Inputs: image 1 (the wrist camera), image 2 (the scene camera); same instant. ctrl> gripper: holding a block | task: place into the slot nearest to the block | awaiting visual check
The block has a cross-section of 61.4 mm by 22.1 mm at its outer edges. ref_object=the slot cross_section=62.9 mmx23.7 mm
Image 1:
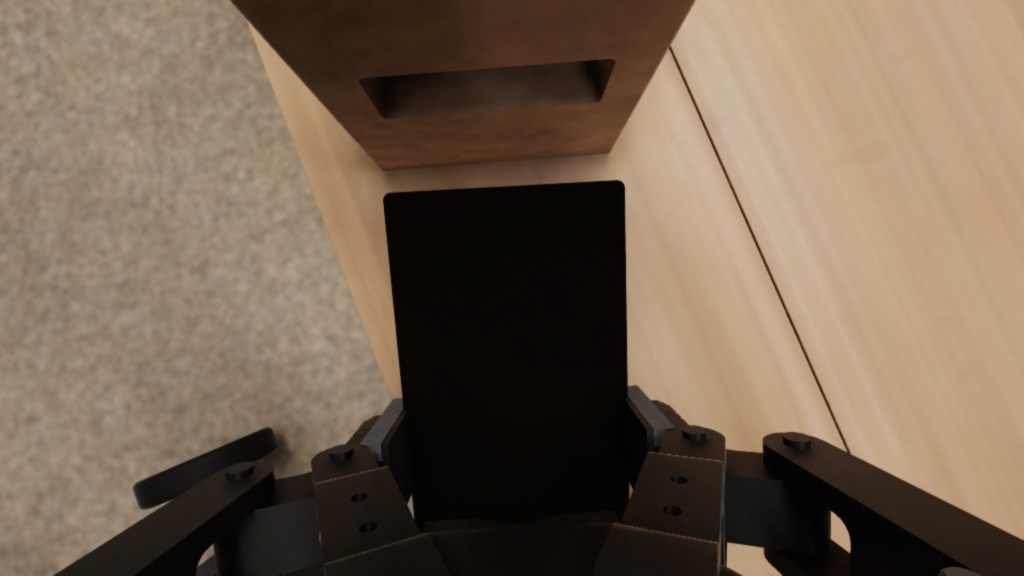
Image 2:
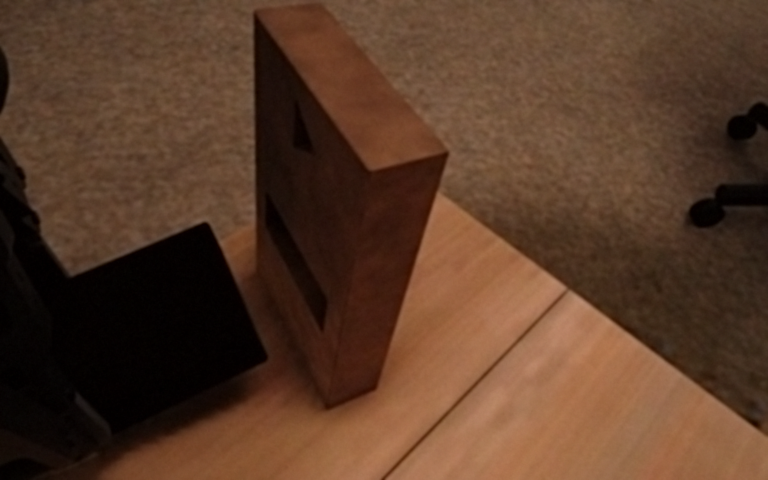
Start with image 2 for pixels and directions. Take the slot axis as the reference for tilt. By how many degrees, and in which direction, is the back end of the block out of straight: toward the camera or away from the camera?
12°, away from the camera

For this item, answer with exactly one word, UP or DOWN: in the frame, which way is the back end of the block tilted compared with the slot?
DOWN

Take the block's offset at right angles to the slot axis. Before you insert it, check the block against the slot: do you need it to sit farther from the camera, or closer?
Closer

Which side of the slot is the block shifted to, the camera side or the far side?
The far side, 2.8 mm.

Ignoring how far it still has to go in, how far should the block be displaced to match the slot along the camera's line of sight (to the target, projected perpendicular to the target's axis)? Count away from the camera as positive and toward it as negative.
-2.8 mm

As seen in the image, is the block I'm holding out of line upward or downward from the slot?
downward
